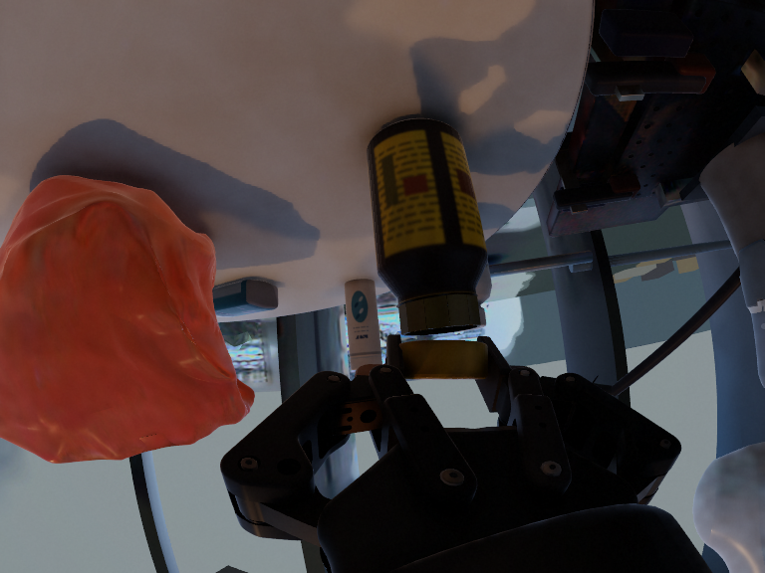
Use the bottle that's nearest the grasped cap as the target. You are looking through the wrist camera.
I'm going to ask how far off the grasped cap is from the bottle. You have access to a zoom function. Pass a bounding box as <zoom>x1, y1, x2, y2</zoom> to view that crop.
<zoom>360, 290, 490, 420</zoom>
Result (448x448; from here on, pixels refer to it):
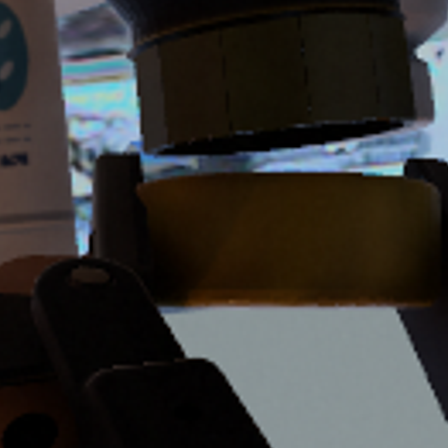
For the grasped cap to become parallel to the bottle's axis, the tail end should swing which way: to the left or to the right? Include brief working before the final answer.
Leading end at (285, 186)
10 mm back along its center line: (283, 260)
If it were straight, that would be at (293, 260)
The difference has a component of 9.5 px to the left
At about 7.44 px/mm, that's 9.5 / 7.44 = 1.3 mm
Its tail end leans asin(1.3 / 10) = 7° that way, so its leading end points to the right
Final answer: right
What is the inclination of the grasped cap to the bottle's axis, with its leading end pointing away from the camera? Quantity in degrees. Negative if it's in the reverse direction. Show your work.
If it were straight, the grasped cap would be seen about 88° from end-on
It's seen about 84° from end-on
Its tail end leans 88 - 84 = 4° nearer to the camera, so its leading end points further from the camera
Final answer: 4
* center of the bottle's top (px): (281, 141)
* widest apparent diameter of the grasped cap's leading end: 309 px
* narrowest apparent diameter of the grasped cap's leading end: 35 px
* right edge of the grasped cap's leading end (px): (438, 186)
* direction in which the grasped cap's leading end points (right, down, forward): [0.04, -0.96, 0.27]
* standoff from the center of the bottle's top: 5.6 mm
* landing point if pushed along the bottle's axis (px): (280, 145)
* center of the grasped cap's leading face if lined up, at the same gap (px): (286, 184)
